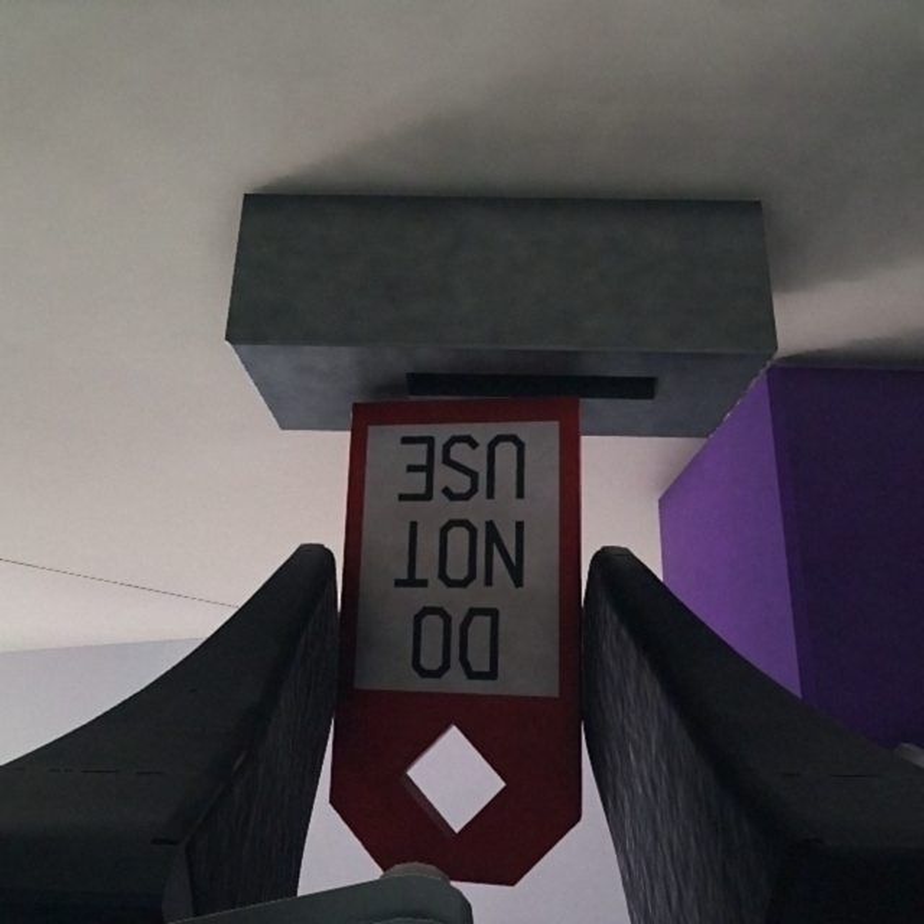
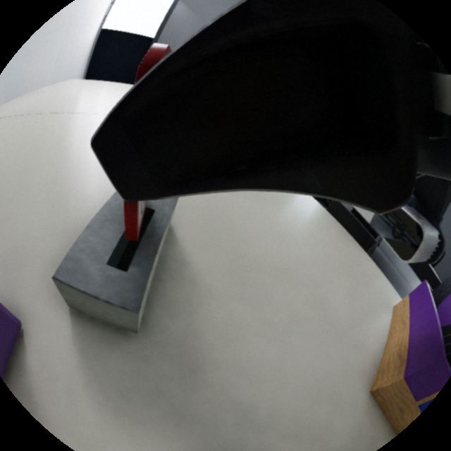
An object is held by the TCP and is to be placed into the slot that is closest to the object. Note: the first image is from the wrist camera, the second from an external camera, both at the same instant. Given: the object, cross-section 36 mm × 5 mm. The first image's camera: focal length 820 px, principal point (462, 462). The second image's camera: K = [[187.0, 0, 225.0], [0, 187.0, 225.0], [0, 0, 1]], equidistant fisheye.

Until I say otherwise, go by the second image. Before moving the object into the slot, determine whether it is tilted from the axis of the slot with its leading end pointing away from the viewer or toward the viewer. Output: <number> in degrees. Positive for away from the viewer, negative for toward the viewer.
-2.1
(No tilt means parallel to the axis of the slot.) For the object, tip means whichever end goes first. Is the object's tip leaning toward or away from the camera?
It's leaning toward the camera.
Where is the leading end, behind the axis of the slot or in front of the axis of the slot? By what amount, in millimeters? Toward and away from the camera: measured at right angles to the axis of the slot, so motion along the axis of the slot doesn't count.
Behind, 11 mm
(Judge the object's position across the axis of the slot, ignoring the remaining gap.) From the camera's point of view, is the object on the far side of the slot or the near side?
The far side
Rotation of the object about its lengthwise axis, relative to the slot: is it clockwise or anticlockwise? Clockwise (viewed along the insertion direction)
Anticlockwise
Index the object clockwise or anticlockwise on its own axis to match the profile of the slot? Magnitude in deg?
Clockwise, 10.6°
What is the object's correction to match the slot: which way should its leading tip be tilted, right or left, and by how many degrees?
Left, 6.3 degrees
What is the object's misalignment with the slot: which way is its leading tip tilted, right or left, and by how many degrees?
Right, 6.3 degrees
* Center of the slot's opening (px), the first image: (533, 386)
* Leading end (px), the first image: (465, 403)
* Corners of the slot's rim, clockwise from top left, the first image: (405, 372), (666, 377), (654, 399), (409, 395)
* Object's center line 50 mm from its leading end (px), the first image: (455, 734)
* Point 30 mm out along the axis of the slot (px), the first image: (534, 576)
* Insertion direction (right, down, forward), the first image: [0.02, -0.94, 0.33]
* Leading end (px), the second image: (138, 213)
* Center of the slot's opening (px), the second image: (133, 232)
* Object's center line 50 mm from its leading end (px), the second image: (151, 99)
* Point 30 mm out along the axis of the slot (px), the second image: (143, 170)
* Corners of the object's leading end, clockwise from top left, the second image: (140, 193), (149, 194), (137, 241), (125, 240)
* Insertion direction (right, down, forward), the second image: [-0.40, 0.72, 0.57]
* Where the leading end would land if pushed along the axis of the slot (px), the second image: (138, 217)
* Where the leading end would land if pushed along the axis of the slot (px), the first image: (465, 390)
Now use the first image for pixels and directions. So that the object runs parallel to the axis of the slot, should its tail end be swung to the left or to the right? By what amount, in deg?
Right, 0.5°
